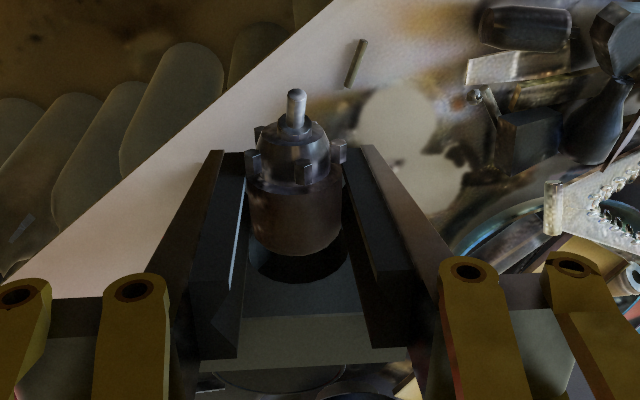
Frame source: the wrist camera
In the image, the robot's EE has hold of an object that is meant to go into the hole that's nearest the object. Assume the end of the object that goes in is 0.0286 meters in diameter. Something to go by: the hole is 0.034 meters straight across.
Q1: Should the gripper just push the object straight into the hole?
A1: Not yet. Tilt the object's rear end 4° to the near side, pivoting on its leading end. Then guide it straight in.
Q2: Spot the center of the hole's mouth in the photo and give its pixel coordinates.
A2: (298, 245)
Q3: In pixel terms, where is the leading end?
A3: (296, 230)
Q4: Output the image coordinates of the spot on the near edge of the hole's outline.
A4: (300, 284)
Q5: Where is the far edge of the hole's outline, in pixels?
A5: (296, 212)
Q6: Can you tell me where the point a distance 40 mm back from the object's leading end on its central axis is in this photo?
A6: (292, 116)
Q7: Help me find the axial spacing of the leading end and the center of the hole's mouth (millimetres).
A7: 6.8 mm
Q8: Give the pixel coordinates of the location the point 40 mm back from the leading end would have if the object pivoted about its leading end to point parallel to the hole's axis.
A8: (291, 121)
